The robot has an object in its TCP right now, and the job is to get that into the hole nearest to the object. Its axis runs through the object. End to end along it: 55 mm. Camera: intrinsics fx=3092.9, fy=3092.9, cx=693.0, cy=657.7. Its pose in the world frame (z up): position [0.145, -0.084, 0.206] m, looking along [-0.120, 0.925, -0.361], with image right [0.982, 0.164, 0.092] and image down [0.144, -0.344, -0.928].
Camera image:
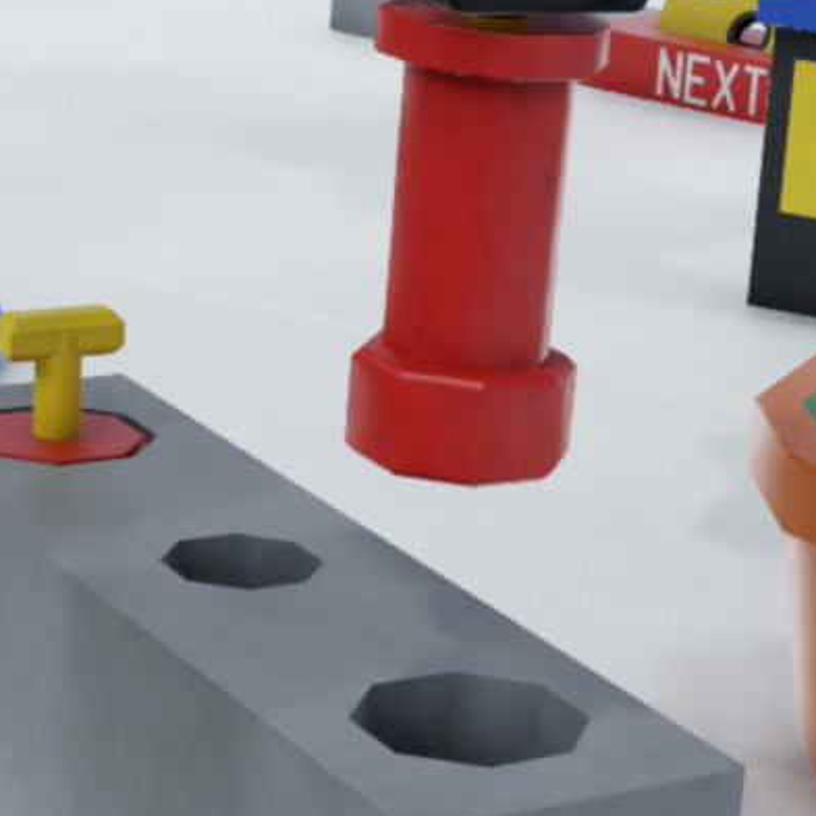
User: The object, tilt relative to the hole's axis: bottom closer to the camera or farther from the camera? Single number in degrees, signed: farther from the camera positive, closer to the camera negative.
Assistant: -1
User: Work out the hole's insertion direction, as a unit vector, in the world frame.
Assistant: [0.00, 0.00, -1.00]
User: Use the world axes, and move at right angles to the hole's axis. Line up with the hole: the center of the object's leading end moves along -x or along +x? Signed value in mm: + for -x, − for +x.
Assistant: -2.5
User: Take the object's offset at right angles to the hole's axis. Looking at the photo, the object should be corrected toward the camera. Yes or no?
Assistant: No
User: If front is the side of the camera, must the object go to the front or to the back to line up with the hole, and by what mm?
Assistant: To the back, 2.0 mm.
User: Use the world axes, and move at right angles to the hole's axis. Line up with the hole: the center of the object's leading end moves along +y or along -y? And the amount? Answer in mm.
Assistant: 2.5 mm +y
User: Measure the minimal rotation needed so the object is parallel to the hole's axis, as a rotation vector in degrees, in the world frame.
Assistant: [1, -1, 0]
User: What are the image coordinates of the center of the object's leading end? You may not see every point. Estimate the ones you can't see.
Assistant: (456, 456)
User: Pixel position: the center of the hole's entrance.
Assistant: (470, 718)
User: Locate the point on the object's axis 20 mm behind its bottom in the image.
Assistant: (475, 240)
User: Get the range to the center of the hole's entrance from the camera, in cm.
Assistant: 29.3 cm
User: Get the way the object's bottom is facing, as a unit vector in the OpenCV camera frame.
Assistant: [-0.11, 0.93, 0.34]
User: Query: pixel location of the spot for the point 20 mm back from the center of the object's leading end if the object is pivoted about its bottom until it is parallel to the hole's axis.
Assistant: (471, 241)
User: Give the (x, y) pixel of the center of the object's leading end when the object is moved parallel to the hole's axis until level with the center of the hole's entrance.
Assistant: (438, 723)
